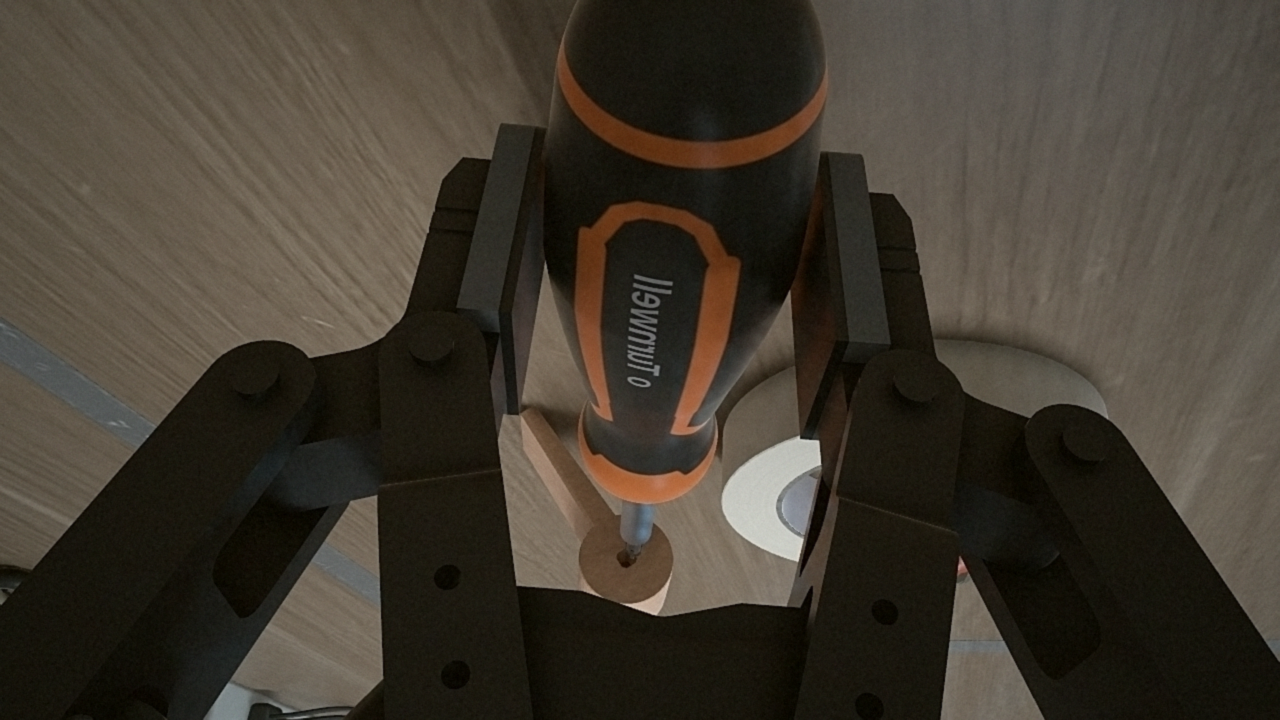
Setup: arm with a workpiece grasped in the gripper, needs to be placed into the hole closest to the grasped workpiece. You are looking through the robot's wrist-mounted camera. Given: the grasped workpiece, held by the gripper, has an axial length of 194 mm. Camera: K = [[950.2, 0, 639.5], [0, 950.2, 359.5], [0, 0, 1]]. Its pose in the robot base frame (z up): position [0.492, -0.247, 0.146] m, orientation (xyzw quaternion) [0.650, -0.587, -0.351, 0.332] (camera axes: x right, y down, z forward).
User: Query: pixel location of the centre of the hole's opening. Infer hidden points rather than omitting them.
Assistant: (626, 557)

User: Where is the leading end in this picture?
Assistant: (632, 555)

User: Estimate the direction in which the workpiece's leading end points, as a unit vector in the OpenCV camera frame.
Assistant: [-0.05, 0.52, 0.86]

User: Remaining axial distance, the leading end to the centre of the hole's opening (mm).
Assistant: 6.8 mm

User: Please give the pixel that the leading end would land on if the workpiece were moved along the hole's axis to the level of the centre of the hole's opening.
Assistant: (631, 564)

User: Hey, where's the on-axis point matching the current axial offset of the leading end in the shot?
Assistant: (627, 549)

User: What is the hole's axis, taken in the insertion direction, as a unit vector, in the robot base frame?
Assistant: [-1.00, 0.00, 0.00]

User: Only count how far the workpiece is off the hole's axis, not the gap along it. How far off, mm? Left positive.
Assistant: -1.6 mm

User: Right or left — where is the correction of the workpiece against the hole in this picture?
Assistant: Left

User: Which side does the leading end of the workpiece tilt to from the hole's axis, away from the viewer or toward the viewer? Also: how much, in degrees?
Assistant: Away, 1°

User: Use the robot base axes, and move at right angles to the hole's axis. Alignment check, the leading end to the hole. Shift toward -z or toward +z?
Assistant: -z

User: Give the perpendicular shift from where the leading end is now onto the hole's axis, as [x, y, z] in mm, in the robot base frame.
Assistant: [0.0, 1.5, -1.7]

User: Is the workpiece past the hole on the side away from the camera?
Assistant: No

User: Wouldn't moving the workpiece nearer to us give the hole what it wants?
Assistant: No

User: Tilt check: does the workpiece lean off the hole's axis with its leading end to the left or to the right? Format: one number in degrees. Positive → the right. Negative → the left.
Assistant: 1

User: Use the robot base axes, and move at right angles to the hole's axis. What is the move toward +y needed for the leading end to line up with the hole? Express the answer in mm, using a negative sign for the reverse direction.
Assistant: 1.5
